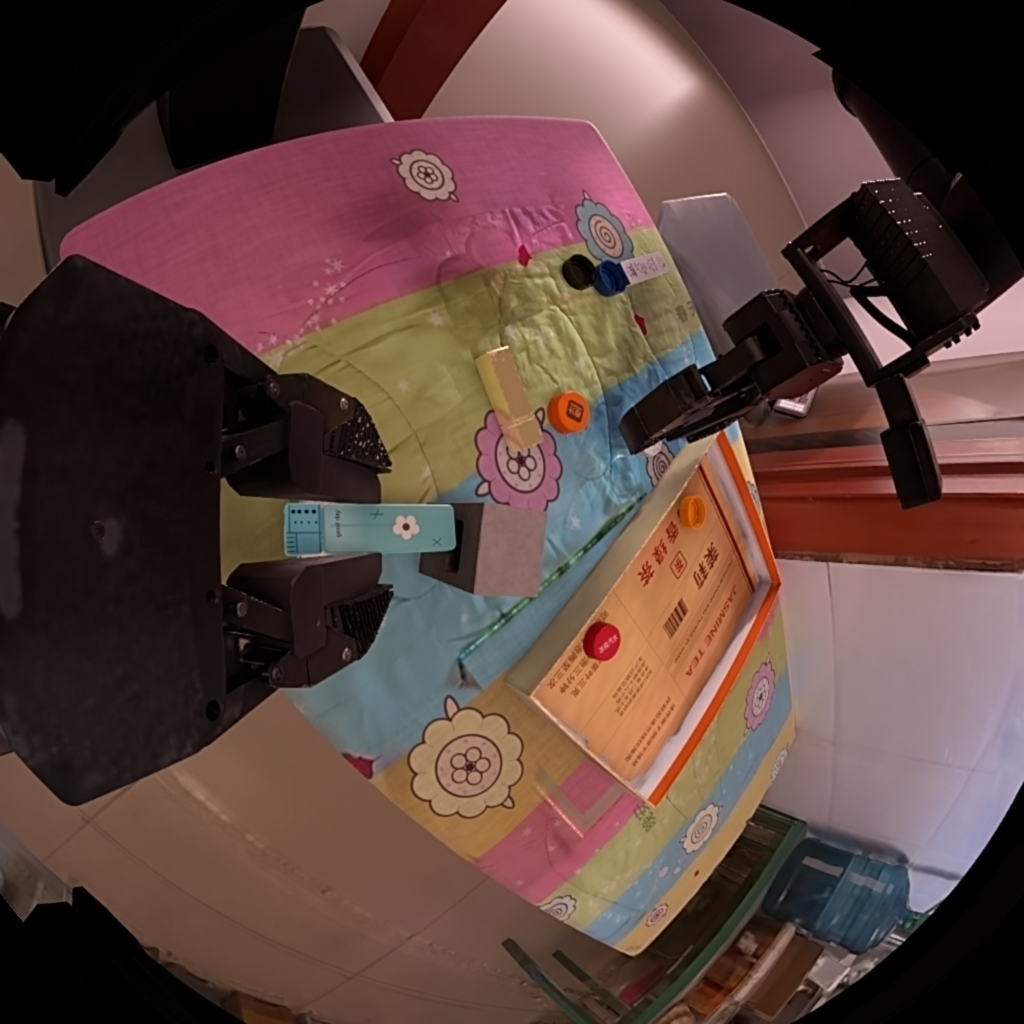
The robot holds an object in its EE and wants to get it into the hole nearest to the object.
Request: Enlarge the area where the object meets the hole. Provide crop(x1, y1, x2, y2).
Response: crop(300, 440, 510, 650)
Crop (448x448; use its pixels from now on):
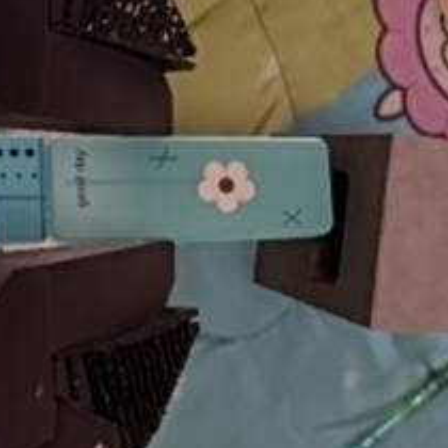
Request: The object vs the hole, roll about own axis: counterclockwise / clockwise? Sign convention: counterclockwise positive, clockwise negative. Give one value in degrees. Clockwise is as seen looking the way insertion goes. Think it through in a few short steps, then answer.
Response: Across its leading end, its midline runs from (321, 141) to (327, 233)
Matched to the hole, that would run from (324, 140) to (324, 233)
So it's rolled about 10° counterclockwise
Answer: 10
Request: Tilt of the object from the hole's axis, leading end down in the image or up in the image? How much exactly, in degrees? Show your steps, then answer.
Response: Leading end at (324, 187)
50 mm back along its center line: (113, 190)
If it were straight, that would be at (115, 160)
The difference has a component of 29.7 px down in the image
At about 4.67 px/mm, that's 29.7 / 4.67 = 6.4 mm
Its tail end leans asin(6.4 / 50) = 7° that way, so its leading end points up in the image
Answer: 7° up
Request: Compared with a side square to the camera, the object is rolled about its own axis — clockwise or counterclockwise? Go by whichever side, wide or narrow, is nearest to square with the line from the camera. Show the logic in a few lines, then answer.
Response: Across its leading end, its midline runs from (321, 141) to (327, 233)
Square to the camera, that would run from (323, 140) to (325, 233)
So it's rolled about 7° counterclockwise
Answer: Counterclockwise
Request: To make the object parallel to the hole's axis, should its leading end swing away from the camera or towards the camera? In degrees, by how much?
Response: 1° away
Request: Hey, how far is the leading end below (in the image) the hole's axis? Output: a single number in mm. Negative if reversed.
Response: -9.4
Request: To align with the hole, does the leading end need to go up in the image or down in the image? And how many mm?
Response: 9.4 mm down
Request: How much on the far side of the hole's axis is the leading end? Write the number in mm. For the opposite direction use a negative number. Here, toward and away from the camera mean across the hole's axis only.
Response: -2.6
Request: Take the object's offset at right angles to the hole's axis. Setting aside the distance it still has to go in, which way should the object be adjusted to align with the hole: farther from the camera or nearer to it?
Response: Farther
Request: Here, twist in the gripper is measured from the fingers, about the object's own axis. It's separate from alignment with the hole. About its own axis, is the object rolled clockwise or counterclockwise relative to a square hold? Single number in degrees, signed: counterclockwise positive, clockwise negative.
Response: 8
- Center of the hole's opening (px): (328, 227)
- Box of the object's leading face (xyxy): [312, 137, 337, 235]
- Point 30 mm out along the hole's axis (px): (209, 215)
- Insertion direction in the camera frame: [0.84, 0.13, 0.53]
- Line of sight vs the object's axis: 66°
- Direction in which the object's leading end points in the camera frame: [0.85, 0.00, 0.53]
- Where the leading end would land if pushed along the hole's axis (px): (337, 188)
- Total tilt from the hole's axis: 7°
